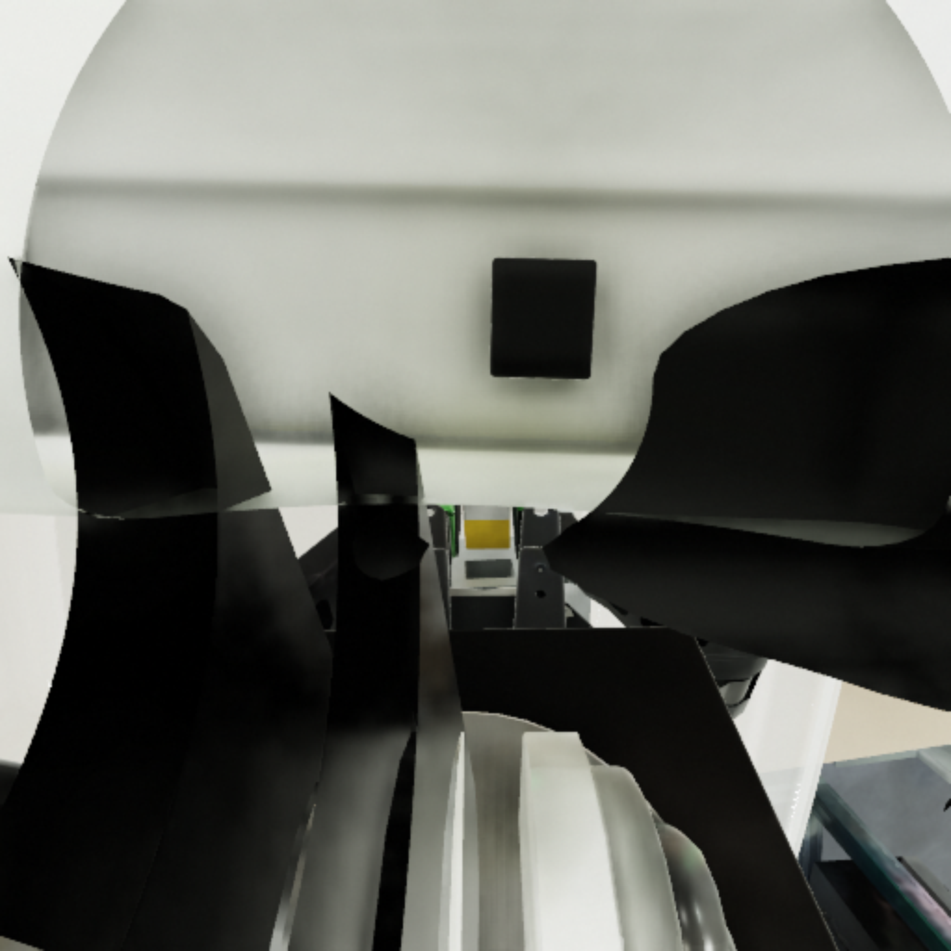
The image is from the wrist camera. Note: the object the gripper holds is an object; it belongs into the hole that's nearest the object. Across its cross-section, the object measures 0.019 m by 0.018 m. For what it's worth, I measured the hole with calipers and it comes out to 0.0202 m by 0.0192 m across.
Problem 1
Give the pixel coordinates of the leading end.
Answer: (488, 548)

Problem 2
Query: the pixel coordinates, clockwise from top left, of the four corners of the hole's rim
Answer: (464, 560), (511, 558), (516, 576), (465, 579)

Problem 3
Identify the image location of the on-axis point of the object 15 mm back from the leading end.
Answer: (487, 514)

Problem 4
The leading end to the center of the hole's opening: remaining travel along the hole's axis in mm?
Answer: 6.4 mm

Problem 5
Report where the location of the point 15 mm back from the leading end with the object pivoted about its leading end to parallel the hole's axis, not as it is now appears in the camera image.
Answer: (487, 515)

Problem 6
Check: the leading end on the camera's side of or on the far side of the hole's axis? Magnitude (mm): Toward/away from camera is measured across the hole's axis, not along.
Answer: Far side, 5.8 mm

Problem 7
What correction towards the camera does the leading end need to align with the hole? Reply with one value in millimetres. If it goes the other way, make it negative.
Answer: +5.8

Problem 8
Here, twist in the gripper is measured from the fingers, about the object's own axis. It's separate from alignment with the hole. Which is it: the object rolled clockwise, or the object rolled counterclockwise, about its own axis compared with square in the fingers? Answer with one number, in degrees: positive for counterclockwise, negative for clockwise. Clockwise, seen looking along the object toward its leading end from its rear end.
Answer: -1

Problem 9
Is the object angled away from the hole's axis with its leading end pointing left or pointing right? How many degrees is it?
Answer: 0 deg

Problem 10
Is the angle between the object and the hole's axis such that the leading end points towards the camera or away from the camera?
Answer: Towards
